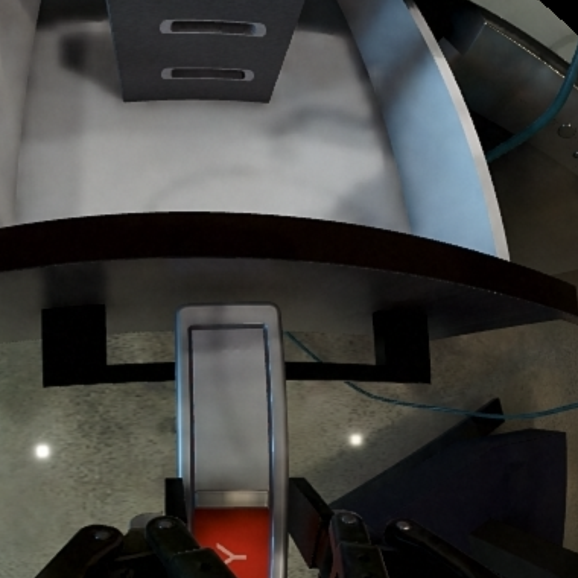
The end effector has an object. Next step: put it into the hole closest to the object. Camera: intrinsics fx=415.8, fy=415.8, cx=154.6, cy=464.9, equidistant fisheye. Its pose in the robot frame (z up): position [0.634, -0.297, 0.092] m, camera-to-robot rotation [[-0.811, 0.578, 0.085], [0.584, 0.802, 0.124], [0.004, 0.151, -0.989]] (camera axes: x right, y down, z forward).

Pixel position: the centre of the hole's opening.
x=213, y=27

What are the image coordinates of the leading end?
x=226, y=302

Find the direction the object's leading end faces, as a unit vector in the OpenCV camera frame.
[-0.01, -1.00, 0.02]

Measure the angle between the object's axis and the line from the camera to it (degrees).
67

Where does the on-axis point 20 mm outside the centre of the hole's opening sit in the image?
x=217, y=46

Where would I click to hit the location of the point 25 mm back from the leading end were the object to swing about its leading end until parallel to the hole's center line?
x=230, y=357

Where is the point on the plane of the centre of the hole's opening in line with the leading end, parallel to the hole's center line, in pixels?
x=196, y=30

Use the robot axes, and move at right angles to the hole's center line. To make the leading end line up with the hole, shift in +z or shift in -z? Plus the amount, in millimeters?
4.0 mm +z

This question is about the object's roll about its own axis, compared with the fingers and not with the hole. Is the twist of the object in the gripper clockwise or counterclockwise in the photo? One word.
counterclockwise

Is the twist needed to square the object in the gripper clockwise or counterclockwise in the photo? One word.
clockwise

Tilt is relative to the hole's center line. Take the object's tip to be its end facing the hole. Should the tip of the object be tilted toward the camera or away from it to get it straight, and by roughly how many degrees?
Toward the camera, 10°

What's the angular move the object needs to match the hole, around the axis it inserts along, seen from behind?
7 degrees clockwise

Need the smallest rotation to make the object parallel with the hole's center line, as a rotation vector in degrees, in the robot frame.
[-8, 5, 2]

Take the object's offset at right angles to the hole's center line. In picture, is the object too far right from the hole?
No

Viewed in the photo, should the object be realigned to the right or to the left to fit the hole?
Right

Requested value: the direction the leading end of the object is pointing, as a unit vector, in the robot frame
[-0.57, -0.80, -0.17]
